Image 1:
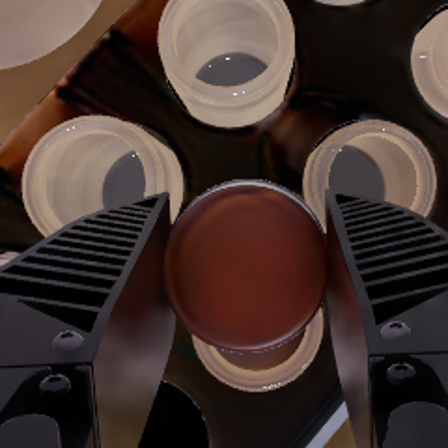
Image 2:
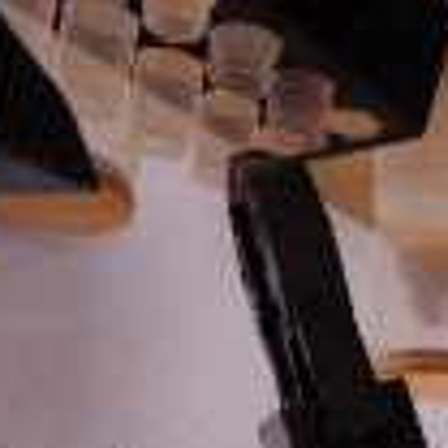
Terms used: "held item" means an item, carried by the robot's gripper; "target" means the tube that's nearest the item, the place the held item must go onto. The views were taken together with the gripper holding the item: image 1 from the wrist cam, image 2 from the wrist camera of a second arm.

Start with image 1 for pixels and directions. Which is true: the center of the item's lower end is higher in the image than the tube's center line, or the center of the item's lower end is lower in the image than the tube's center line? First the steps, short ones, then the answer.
Leading end at [248, 259], tube at [257, 326]
Gap along the axis ≈ 13.6 mm
Pushed straight on, it lands at [248, 256]
Its miss has a component of 70.2 px up in the image
Scale that way ≈ 4.98 px/mm
Offset = 70.2 / 4.98 = 14.1 mm
=> higher

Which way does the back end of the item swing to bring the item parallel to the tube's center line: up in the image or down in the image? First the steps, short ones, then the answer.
Leading end at [248, 259]
10 mm back along its center line: [246, 265]
If it were straight, that would be at [248, 262]
The difference has a component of 3.3 px down in the image
At about 5.58 px/mm, that's 3.3 / 5.58 = 0.6 mm
Its back end leans asin(0.6 / 10) = 3° that way, so its leading end points up in the image
=> up

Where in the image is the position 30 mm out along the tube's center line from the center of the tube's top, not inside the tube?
[258, 346]

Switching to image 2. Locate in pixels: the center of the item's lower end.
[260, 164]

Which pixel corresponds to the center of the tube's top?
[295, 141]

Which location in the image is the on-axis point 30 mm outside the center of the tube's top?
[289, 202]

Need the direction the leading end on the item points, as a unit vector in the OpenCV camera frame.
[0.00, -0.98, 0.20]

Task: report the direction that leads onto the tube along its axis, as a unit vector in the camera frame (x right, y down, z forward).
[0.05, -0.97, 0.23]

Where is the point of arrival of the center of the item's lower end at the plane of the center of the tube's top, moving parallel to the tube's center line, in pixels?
[263, 136]

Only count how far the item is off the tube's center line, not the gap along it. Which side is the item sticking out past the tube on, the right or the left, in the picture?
left

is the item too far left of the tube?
yes
